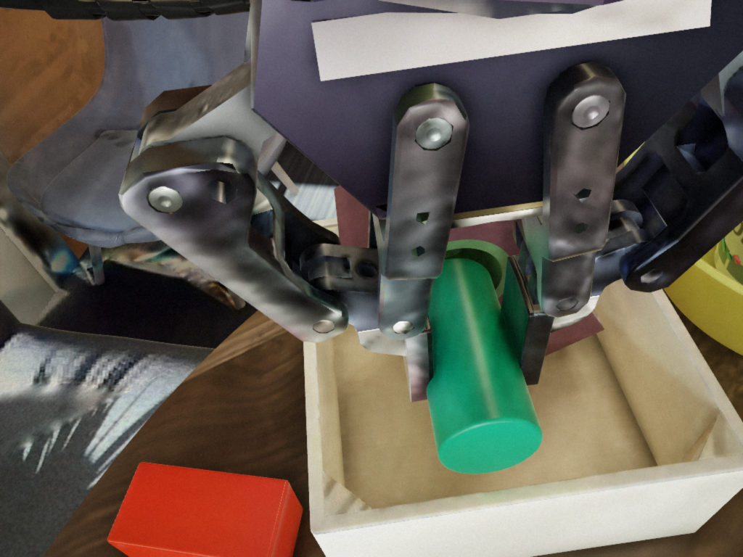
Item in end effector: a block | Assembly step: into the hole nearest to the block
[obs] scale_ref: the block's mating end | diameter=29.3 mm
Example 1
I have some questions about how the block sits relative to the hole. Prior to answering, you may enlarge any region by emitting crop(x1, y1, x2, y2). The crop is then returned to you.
crop(300, 190, 630, 520)
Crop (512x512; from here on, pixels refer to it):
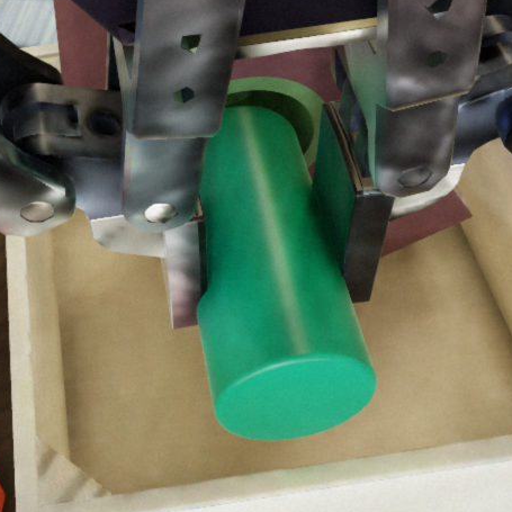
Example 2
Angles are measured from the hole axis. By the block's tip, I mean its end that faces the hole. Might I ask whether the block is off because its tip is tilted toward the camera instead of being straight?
No
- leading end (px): (232, 151)
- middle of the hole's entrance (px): (239, 144)
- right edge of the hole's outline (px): (314, 123)
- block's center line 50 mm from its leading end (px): (288, 347)
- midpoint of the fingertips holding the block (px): (258, 274)
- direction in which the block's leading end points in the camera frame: [-0.10, -0.70, 0.71]
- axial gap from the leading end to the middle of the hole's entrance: 2 mm
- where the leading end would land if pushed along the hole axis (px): (230, 145)
